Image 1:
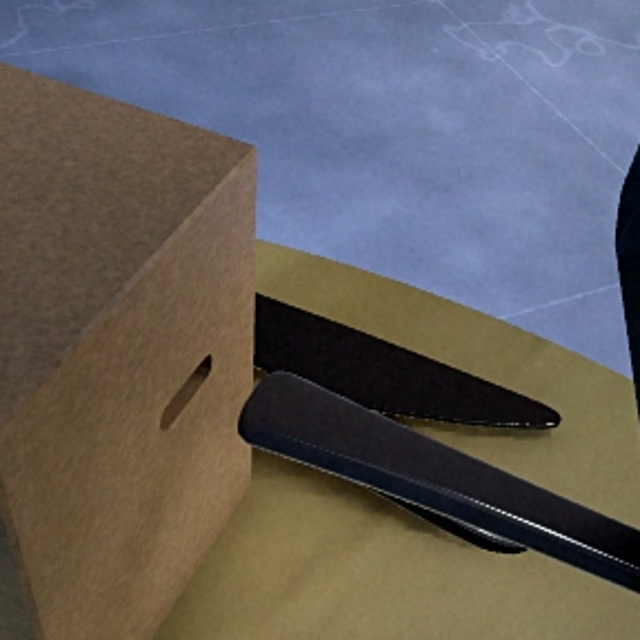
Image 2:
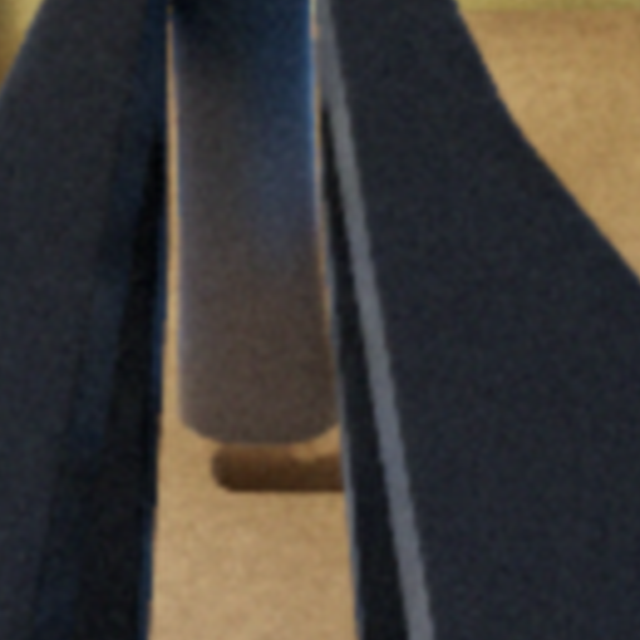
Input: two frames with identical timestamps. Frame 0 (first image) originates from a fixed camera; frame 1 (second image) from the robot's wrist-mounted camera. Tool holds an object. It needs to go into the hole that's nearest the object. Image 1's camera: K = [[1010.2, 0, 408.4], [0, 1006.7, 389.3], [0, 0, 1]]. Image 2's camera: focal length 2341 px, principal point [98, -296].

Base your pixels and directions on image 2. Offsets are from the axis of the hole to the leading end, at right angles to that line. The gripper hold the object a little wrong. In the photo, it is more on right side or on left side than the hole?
Left side
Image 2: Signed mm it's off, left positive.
3 mm
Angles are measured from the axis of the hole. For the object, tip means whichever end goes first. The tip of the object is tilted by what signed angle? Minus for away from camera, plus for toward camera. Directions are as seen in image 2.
+4°
